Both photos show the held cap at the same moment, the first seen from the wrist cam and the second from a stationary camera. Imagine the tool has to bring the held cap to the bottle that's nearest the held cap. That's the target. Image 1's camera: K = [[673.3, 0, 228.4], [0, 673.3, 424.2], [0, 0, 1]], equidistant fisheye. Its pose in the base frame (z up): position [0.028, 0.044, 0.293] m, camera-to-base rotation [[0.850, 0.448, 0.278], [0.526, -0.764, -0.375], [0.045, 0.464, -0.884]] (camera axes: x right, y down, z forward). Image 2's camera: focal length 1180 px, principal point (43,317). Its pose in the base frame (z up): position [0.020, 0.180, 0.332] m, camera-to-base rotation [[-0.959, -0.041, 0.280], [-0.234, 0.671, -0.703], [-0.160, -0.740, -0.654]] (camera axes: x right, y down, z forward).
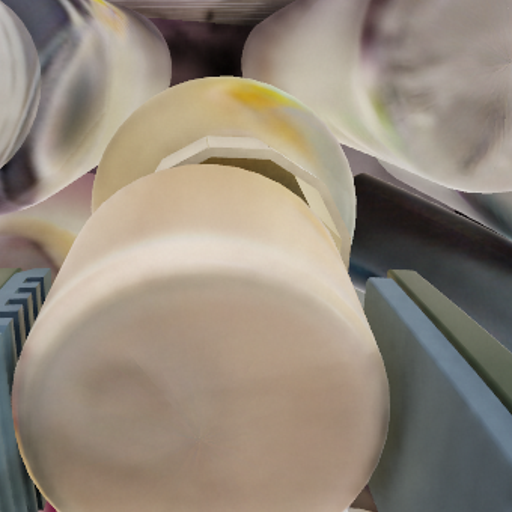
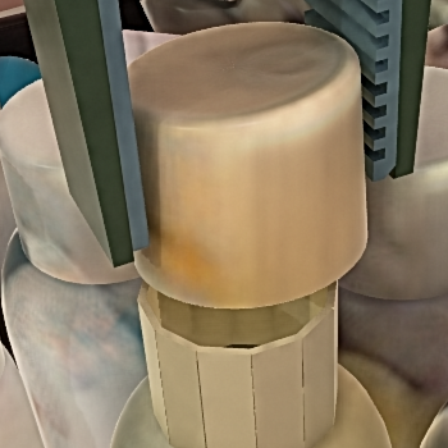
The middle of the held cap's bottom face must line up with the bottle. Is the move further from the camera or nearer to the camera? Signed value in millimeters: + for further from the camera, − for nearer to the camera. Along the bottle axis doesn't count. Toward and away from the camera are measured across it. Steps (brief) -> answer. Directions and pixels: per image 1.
Image 1: leading end at (204,302), bottle at (235,263)
Image 2: leading end at (248,243), bottle at (236,286)
Let g be the gap along the axis, d the offset away from image 1's camera, and s the offset to the right in image 1
s ≈ -5.0 mm
In image 1 it looks 4.4 mm out along the axis: 0.25 g + 0.96 d + 0.1 s = 4.4
In image 2 it looks 7.2 mm out along the axis: 0.76 g + 0.57 d - 0.31 s = 7.2
Solving: g = 4.5 mm, d = 3.9 mm
Answer: -3.9
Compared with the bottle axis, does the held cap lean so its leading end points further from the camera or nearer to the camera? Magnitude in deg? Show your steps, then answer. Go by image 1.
If it were straight, the held cap would be seen about 17° from end-on
It's seen about 24° from end-on
Its back end leans 24 - 17 = 7° further from the camera, so its leading end points nearer to the camera
Answer: 7° nearer
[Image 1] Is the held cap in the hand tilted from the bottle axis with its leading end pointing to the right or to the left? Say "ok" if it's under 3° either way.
ok
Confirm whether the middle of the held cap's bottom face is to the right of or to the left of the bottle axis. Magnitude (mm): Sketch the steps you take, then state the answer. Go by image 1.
Leading end at (204,302), bottle at (235,263)
Gap along the axis ≈ 4.3 mm
Pushed straight on, it lands at (204,293)
Its miss has a component of 35.0 px to the left
Scale that way ≈ 6.95 px/mm
Offset = 35.0 / 6.95 = 5.0 mm
Answer: 5.0 mm left
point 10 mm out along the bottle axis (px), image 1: (239,281)
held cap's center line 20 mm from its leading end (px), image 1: (205,375)
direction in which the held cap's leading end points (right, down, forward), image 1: [-0.04, -0.57, 0.82]
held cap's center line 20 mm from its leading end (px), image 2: (237,139)
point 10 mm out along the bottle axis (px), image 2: (233,240)
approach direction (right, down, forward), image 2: [0.16, 0.74, 0.65]
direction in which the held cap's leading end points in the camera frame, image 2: [0.19, 0.81, 0.56]
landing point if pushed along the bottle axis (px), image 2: (249,263)
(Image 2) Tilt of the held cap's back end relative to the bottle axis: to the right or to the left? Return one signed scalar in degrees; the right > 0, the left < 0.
-2
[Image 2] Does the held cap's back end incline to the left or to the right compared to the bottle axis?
left
